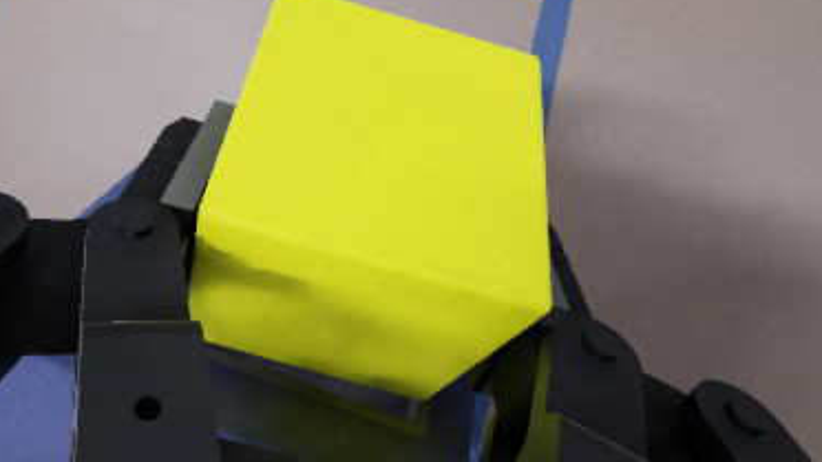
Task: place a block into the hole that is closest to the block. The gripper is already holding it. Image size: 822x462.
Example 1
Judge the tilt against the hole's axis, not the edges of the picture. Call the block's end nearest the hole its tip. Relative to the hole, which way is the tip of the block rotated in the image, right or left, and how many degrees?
Left, 8 degrees
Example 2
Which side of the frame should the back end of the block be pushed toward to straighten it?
Left
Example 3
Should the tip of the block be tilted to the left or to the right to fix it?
The tip should be tilted to the right.
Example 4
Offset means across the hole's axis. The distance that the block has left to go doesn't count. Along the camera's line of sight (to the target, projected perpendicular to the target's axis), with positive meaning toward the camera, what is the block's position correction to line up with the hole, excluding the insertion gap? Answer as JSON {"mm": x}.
{"mm": -5.5}
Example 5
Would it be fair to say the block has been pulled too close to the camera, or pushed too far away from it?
pulled
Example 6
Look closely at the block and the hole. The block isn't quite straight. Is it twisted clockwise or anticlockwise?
anticlockwise
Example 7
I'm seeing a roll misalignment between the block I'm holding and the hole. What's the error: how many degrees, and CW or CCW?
11° CCW
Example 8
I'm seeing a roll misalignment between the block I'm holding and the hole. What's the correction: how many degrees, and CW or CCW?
11° CW
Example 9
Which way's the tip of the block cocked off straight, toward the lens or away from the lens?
Away
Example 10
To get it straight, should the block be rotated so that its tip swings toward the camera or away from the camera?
Toward the camera
